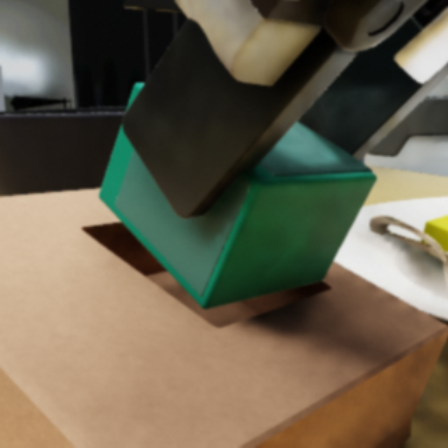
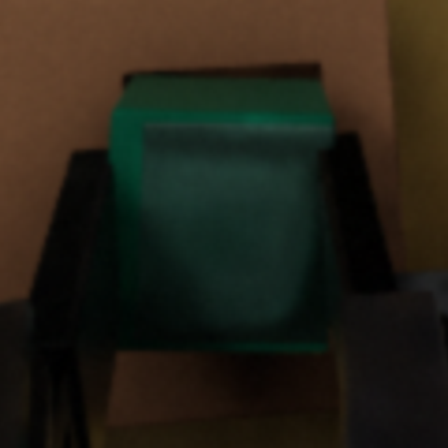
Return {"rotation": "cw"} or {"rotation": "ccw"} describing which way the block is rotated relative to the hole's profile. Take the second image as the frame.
{"rotation": "cw"}
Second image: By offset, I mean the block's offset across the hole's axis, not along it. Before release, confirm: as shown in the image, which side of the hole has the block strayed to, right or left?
Left
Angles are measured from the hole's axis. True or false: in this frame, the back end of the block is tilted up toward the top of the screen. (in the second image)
False
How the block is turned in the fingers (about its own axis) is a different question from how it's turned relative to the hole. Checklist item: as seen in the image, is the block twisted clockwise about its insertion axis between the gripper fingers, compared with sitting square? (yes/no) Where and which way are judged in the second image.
Yes
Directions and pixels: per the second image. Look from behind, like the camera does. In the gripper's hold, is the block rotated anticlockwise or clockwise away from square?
It's rotated clockwise by 6 degrees.
